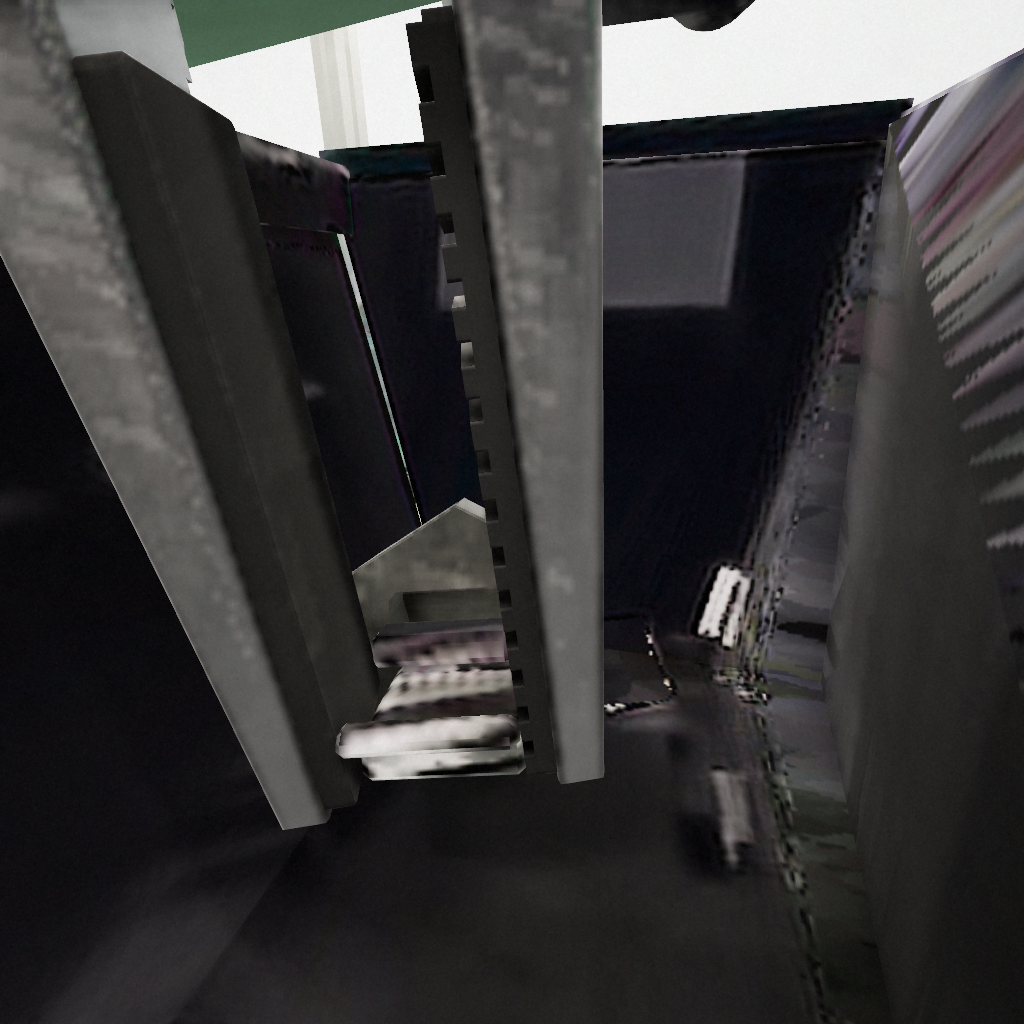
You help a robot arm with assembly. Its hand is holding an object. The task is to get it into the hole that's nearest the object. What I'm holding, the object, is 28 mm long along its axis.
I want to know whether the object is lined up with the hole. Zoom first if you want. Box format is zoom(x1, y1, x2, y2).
zoom(310, 500, 580, 770)
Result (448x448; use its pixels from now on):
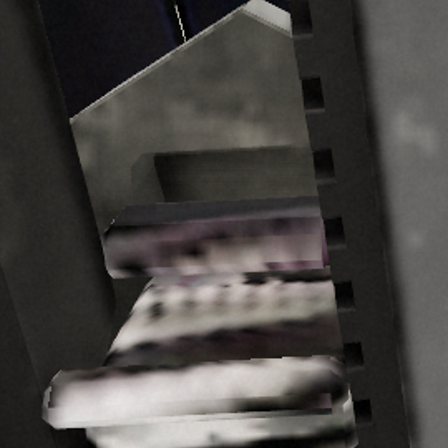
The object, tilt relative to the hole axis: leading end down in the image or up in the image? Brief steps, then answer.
Leading end at (240, 262)
20 mm back along its center line: (206, 368)
If it were straight, that would be at (223, 354)
The difference has a component of 13.5 px down in the image
At about 15.21 px/mm, that's 13.5 / 15.21 = 0.9 mm
Its back end leans asin(0.9 / 20) = 3° that way, so its leading end points up in the image
Final answer: Up
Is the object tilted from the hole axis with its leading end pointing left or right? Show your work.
Leading end at (240, 262)
20 mm back along its center line: (206, 368)
If it were straight, that would be at (223, 354)
The difference has a component of 17.7 px left
At about 15.59 px/mm, that's 17.7 / 15.59 = 1.1 mm
Its back end leans asin(1.1 / 20) = 3° that way, so its leading end points right
Final answer: Right
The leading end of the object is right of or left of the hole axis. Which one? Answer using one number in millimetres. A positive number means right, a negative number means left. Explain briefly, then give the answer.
Leading end at (240, 262), hole at (254, 225)
Gap along the axis ≈ 12.3 mm
Pushed straight in, it lands at (247, 224)
Its miss has a component of 6.7 px left
Scale that way ≈ 10.4 px/mm
Offset = 6.7 / 10.4 = 0.6 mm
Final answer: -0.6
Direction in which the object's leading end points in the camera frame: [0.02, -0.10, 0.99]
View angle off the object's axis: 20 degrees
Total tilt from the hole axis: 4 degrees
